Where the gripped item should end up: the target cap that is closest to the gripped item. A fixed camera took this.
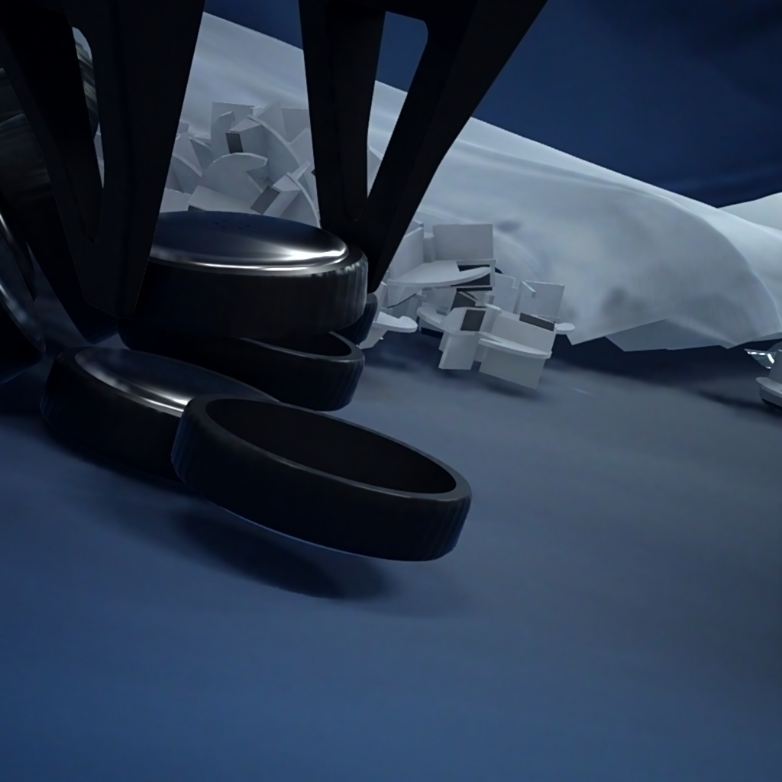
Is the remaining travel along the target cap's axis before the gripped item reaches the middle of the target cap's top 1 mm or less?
No
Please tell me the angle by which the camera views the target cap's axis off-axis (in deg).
79°
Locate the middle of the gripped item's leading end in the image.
(226, 301)
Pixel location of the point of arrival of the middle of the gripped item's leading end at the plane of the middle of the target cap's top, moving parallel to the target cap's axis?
(202, 379)
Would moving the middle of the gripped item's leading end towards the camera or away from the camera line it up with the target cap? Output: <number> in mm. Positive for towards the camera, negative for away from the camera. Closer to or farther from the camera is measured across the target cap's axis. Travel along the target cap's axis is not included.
-2
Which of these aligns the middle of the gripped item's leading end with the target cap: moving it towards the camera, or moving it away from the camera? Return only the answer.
Away
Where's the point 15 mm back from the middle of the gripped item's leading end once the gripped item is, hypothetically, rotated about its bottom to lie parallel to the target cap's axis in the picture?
(248, 233)
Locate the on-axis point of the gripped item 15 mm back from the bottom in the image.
(231, 231)
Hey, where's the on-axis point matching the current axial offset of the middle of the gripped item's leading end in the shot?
(216, 296)
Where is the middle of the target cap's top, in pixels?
(192, 374)
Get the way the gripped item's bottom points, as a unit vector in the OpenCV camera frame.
[-0.09, 0.96, 0.28]
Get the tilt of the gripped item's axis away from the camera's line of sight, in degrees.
76°
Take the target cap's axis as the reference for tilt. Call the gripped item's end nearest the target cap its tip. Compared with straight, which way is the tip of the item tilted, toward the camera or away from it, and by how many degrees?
Away from the camera, 6°
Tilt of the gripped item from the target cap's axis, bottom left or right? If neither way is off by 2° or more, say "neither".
Right
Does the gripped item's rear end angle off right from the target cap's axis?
No
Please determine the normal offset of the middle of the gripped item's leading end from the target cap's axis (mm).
3 mm
